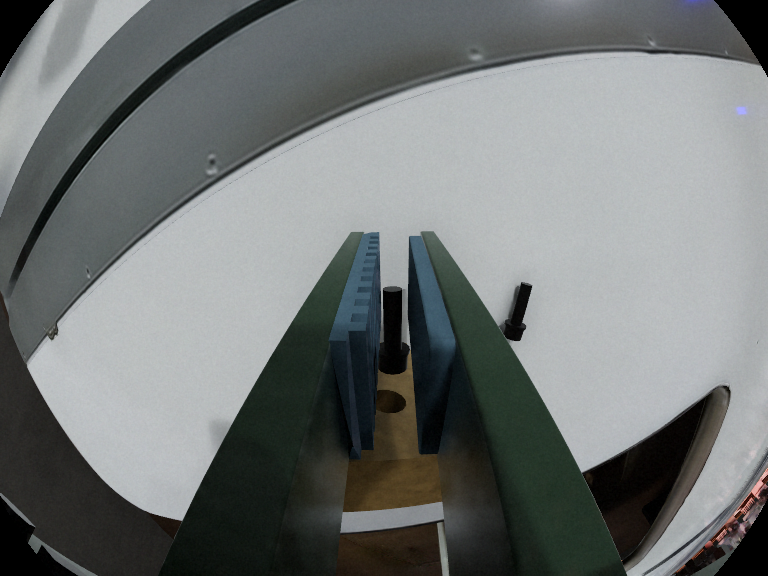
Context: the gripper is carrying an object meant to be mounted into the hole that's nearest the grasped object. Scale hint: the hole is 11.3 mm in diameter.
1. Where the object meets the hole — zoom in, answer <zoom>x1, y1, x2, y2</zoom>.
<zoom>290, 280, 460, 450</zoom>
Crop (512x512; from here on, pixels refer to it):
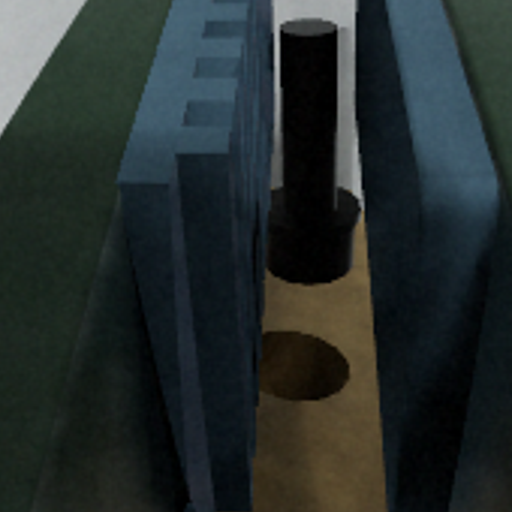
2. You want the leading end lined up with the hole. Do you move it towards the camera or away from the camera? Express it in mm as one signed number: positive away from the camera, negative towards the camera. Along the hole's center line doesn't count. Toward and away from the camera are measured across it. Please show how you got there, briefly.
Leading end at (309, 261), hole at (293, 364)
Gap along the axis ≈ 10.4 mm
Pushed straight in, it lands at (293, 348)
Its miss has a component of 15.2 px away from the camera
Scale that way ≈ 6.0 px/mm
Offset = 15.2 / 6.0 = 2.5 mm
Answer: -2.5
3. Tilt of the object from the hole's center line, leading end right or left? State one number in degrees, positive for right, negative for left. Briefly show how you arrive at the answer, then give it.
Leading end at (309, 261)
20 mm back along its center line: (308, 60)
If it were straight, that would be at (345, 62)
The difference has a component of 36.2 px left
At about 11.67 px/mm, that's 36.2 / 11.67 = 3.1 mm
Its rear end leans asin(3.1 / 20) = 9° that way, so its leading end points right
Answer: 9
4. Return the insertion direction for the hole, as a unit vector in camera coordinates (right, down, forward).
[-0.14, 0.95, 0.28]
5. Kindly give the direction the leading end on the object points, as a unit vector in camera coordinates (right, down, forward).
[0.01, 0.96, 0.28]
